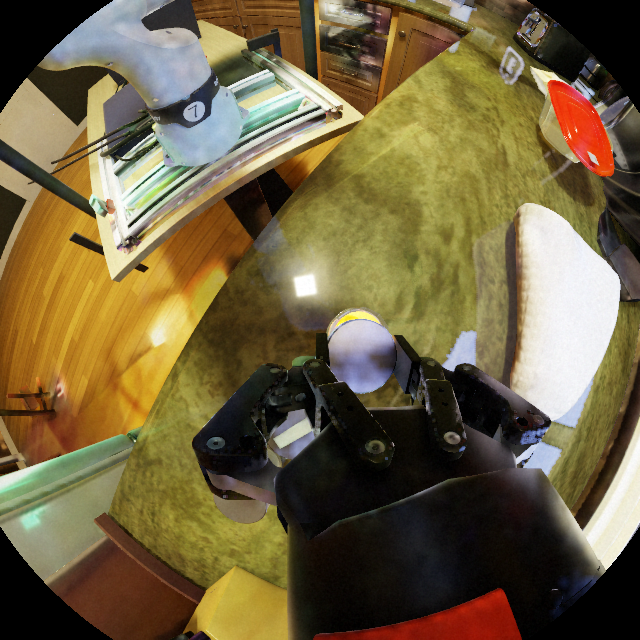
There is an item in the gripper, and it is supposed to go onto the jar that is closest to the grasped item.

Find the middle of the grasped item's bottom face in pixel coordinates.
(358, 354)
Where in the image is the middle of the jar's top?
(360, 337)
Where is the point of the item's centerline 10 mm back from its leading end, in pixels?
(360, 355)
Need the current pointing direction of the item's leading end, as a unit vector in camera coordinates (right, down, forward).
[0.02, 0.09, 1.00]
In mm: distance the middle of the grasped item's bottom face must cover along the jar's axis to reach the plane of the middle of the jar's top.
Unclear when looking along the axis: roughly 0 to 7 mm. A look from the side would settle it.
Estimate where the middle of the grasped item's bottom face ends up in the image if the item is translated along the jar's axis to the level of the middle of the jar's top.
(358, 354)
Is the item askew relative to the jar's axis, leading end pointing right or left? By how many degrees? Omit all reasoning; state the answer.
Left, 1°
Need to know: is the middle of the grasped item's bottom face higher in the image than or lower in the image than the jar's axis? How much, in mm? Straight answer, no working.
Lower, 11 mm
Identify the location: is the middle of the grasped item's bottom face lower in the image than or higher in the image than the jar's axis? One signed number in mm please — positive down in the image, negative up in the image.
+11
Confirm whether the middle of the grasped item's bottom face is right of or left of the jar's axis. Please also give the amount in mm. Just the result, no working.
Left, 2 mm
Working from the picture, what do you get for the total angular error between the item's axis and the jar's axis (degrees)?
1°
